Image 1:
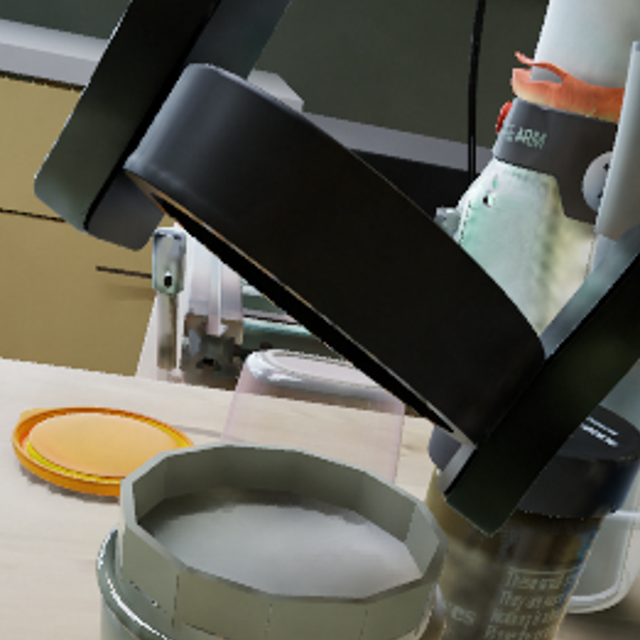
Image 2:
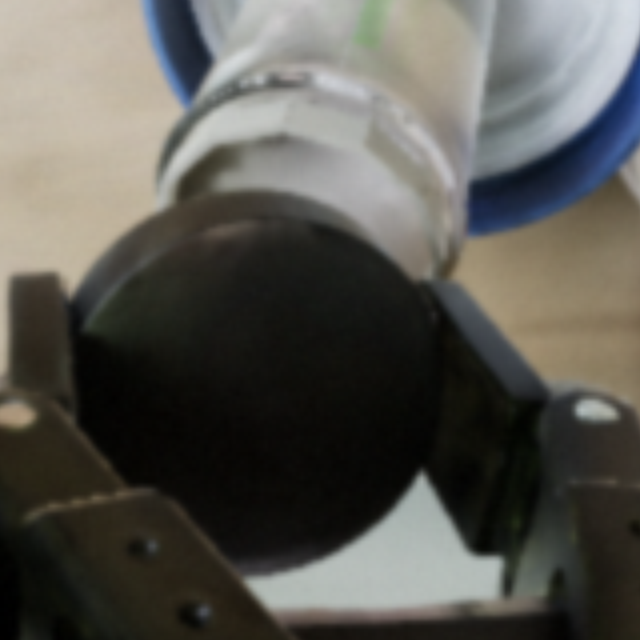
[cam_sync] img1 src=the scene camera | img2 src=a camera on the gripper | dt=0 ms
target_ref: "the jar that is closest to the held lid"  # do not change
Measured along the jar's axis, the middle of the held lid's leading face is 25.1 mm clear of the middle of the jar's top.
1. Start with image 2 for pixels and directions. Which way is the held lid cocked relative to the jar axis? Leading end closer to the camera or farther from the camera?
Farther
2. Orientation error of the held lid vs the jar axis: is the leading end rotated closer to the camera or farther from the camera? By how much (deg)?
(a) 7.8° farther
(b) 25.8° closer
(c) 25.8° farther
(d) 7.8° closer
c
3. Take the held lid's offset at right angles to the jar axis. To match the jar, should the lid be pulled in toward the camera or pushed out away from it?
Pulled in
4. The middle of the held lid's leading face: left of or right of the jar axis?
Left
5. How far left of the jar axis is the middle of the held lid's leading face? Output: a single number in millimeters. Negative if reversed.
+1
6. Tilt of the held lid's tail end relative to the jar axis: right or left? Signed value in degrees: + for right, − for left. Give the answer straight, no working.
+18.9
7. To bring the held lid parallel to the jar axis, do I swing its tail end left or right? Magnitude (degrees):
Left, 18.9°
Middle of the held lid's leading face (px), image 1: (307, 320)
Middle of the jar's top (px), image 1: (286, 511)
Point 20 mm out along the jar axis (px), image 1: (314, 363)
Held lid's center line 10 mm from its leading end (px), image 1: (360, 244)
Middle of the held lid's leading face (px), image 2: (240, 372)
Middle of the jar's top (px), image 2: (293, 253)
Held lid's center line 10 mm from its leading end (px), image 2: (255, 404)
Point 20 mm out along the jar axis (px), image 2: (261, 343)
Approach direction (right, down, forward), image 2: [0.37, -0.59, 0.72]
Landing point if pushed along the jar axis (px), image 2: (281, 257)
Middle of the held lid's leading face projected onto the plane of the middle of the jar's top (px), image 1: (272, 511)
